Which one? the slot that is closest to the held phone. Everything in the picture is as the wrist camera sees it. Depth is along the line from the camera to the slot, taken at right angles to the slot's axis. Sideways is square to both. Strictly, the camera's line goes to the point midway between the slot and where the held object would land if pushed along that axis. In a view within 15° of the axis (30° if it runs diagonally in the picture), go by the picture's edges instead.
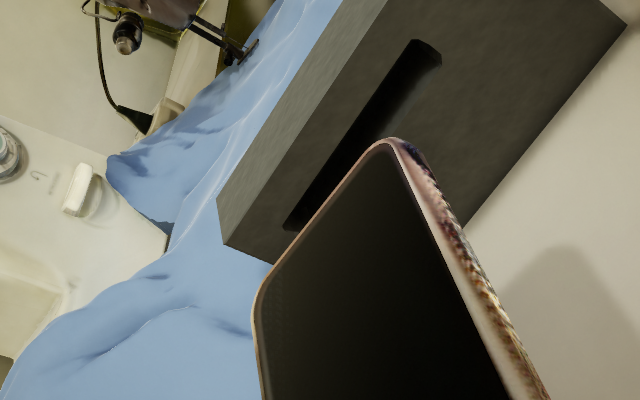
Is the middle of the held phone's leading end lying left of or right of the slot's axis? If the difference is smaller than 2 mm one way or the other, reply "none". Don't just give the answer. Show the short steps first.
Leading end at (323, 220), slot at (359, 147)
Gap along the axis ≈ 29.7 mm
Pushed straight in, it lands at (305, 178)
Its miss has a component of 62.7 px left
Scale that way ≈ 2.75 px/mm
Offset = 62.7 / 2.75 = 22.8 mm
Final answer: left

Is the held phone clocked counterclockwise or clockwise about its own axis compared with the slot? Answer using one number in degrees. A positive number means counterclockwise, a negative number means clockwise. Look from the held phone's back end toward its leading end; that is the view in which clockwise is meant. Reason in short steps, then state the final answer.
Across its leading end, its midline runs from (270, 285) to (383, 145)
Matched to the slot, that would run from (270, 285) to (384, 146)
So it's rolled about 0°
Final answer: 0

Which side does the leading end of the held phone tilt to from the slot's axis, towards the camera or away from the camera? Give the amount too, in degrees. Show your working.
Leading end at (323, 220)
50 mm back along its center line: (357, 336)
If it were straight, that would be at (366, 320)
The difference has a component of 10.8 px away from the camera
At about 2.8 px/mm, that's 10.8 / 2.8 = 3.9 mm
Its back end leans asin(3.9 / 50) = 4° that way, so its leading end points towards the camera
Final answer: towards, 4 deg

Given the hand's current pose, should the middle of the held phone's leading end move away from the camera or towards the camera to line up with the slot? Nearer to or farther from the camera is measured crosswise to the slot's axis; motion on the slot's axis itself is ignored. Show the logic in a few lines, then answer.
Leading end at (323, 220), slot at (359, 147)
Gap along the axis ≈ 29.7 mm
Pushed straight in, it lands at (305, 178)
Its miss has a component of 1.7 px away from the camera
Scale that way ≈ 2.38 px/mm
Offset = 1.7 / 2.38 = 0.7 mm
Final answer: towards

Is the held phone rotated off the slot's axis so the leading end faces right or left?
right

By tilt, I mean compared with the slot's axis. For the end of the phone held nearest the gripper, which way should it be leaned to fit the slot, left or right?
right

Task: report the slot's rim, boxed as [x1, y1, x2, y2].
[281, 40, 441, 237]

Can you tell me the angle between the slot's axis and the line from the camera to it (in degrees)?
30 deg

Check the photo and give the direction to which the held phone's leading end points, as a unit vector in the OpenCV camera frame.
[-0.17, -0.59, 0.79]
